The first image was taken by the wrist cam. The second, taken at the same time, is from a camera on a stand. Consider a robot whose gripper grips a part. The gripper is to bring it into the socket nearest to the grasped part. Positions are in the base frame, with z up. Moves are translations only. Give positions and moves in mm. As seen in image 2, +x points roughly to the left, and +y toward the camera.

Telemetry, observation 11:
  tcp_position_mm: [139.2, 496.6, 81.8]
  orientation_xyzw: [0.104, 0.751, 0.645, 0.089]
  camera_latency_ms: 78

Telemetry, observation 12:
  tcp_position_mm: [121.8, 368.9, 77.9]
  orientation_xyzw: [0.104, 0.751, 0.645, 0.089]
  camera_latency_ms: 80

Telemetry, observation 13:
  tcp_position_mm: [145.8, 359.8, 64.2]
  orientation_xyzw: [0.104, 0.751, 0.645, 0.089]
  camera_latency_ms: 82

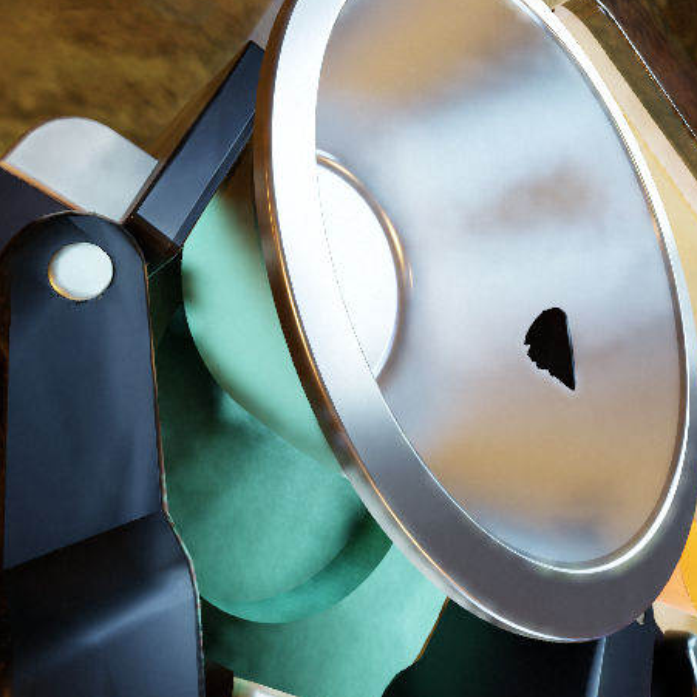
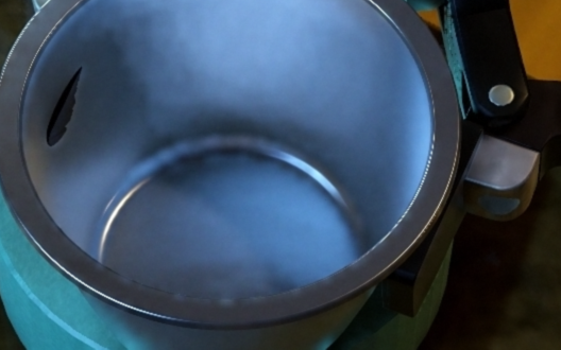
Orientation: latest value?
[0.104, 0.751, 0.645, 0.089]

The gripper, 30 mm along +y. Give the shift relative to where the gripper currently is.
[0.0, 30.0, 0.0]

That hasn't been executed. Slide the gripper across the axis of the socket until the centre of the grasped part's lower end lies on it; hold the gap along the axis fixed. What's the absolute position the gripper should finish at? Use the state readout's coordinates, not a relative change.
[150.7, 335.3, 64.2]

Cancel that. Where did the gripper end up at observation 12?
[121.8, 368.9, 77.9]
